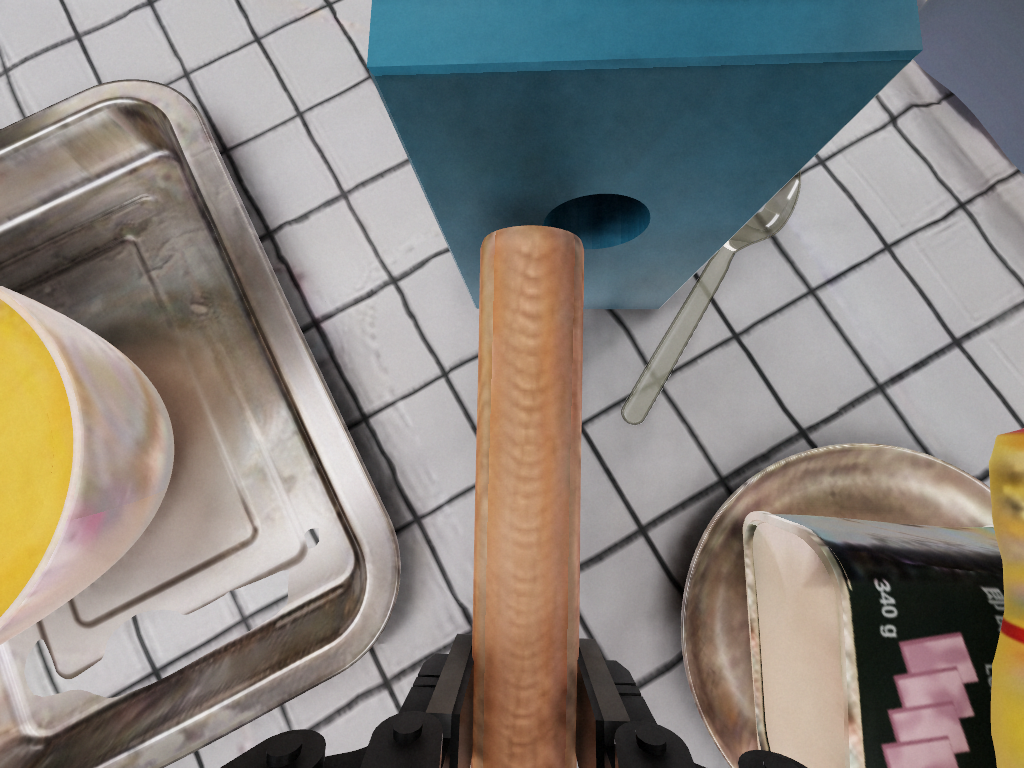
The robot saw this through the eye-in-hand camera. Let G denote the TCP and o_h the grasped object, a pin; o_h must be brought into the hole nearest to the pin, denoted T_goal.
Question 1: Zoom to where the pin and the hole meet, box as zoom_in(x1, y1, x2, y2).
zoom_in(240, 80, 790, 630)
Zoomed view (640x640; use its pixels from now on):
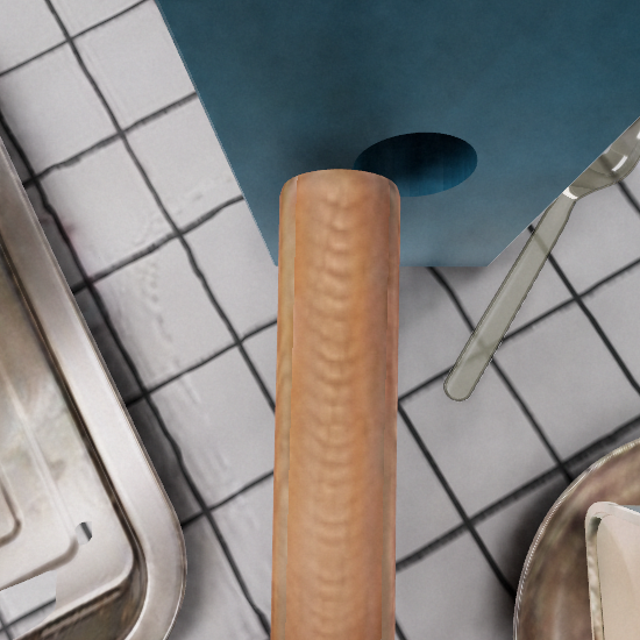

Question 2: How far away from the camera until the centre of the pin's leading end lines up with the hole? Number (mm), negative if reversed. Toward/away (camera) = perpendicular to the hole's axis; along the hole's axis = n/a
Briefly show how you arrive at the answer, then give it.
Leading end at [339, 188], hole at [413, 169]
Gap along the axis ≈ 5.7 mm
Pushed straight in, it lands at [340, 163]
Its miss has a component of 8.9 px nearer to the camera
Scale that way ≈ 2.48 px/mm
Offset = 8.9 / 2.48 = 3.6 mm
Final answer: 3.6

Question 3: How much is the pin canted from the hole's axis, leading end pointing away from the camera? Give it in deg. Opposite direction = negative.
-8

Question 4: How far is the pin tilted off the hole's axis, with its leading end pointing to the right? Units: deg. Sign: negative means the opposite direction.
1
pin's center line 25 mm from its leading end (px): [337, 305]
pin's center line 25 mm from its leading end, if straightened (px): [338, 302]
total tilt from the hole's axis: 8°
